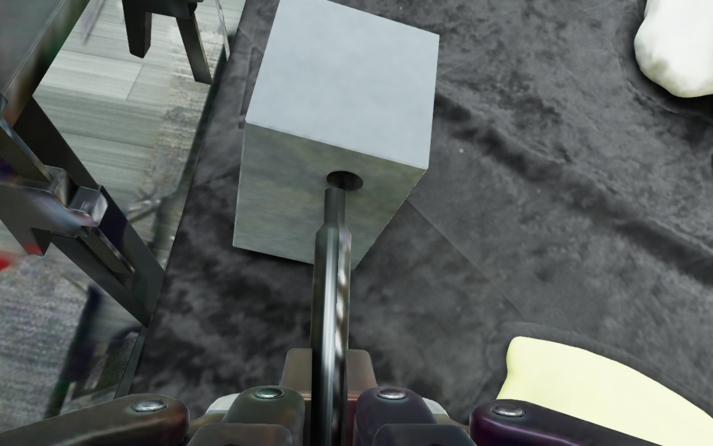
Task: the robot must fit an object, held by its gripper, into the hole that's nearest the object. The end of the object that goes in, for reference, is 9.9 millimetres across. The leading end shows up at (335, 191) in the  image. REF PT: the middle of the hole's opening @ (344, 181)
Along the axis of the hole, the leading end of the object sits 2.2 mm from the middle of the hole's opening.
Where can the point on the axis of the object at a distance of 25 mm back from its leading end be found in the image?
(331, 276)
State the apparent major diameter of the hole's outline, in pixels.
38
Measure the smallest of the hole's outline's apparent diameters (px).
20
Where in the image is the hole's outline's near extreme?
(346, 171)
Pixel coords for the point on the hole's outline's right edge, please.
(363, 184)
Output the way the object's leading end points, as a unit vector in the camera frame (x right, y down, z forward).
[0.02, -0.94, 0.33]
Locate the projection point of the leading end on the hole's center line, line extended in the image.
(343, 187)
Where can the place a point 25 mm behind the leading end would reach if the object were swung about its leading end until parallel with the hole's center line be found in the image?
(320, 272)
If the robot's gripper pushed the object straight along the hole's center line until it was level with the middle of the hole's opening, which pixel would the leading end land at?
(336, 185)
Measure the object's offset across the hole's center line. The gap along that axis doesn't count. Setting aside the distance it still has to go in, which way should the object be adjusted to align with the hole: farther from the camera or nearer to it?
Nearer
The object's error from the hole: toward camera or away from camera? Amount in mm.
Away from camera, 3.1 mm.
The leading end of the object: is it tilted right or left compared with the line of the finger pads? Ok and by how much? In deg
1 degree right
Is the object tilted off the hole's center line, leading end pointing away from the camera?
No
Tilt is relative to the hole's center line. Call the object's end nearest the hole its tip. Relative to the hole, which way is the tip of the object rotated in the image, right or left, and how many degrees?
Left, 7 degrees
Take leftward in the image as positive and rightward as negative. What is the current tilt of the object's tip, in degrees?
7°
